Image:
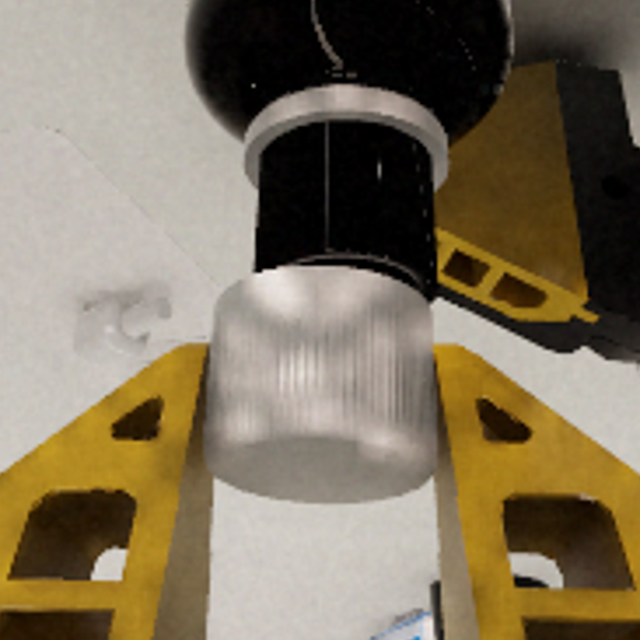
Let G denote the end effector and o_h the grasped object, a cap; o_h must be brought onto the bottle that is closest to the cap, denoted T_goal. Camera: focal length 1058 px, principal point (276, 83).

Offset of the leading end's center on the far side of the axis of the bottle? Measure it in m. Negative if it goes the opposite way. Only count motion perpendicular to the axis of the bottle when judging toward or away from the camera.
0.0023

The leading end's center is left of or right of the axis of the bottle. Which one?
left

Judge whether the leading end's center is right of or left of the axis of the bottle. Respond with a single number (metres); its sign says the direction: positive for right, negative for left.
-0.0027
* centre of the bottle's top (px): (344, 290)
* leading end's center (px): (322, 315)
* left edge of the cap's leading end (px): (214, 312)
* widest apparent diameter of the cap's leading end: 219 px
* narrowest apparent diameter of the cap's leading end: 93 px
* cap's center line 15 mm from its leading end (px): (320, 434)
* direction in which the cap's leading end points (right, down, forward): [0.04, -0.80, 0.60]
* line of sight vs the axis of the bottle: 65.2°
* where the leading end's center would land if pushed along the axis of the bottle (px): (323, 297)
